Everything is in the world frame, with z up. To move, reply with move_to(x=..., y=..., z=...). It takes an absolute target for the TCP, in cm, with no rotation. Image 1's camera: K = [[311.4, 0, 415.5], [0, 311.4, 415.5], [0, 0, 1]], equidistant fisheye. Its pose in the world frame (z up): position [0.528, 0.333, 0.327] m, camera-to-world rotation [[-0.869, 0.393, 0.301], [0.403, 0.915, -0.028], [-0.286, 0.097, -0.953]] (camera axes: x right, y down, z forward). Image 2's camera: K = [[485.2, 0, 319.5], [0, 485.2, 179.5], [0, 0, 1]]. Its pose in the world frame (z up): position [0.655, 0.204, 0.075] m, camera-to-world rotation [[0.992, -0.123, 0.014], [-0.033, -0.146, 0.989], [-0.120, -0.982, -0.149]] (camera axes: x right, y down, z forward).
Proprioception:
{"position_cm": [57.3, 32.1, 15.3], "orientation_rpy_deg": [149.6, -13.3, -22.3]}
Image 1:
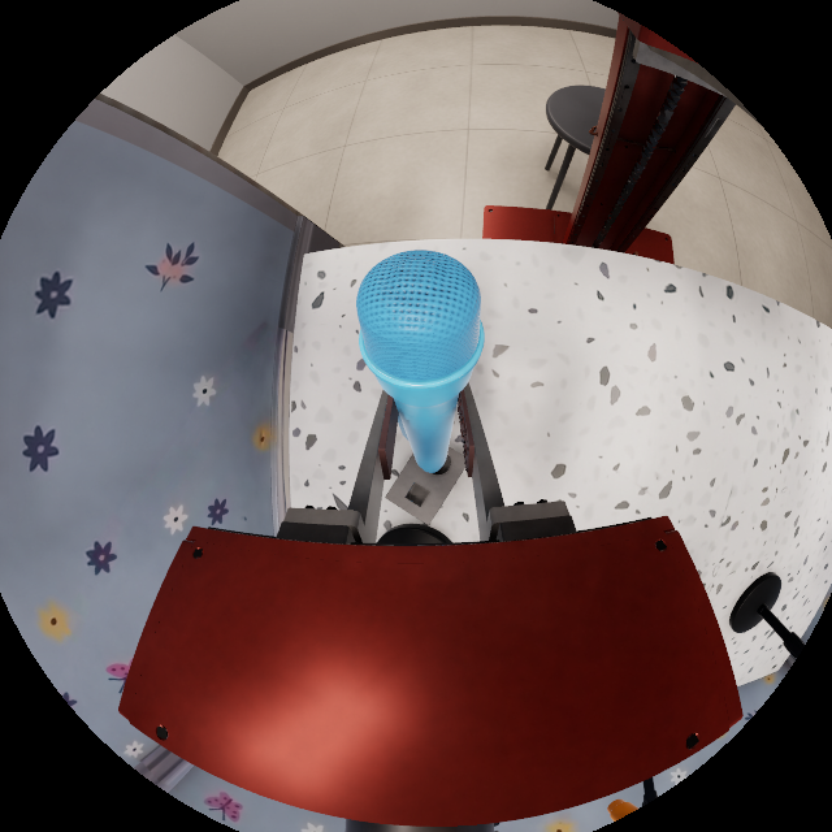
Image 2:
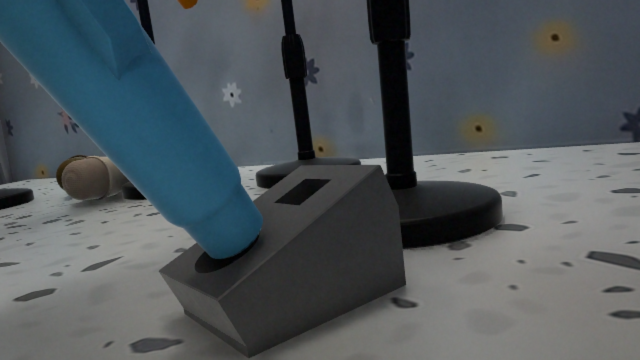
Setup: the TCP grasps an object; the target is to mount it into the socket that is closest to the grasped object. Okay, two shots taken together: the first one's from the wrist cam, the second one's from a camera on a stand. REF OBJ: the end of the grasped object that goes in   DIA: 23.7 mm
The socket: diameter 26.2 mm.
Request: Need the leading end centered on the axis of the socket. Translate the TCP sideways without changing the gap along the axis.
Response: move_to(x=56.7, y=32.3, z=15.1)

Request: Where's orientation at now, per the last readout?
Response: [149.6, -13.3, -22.3]
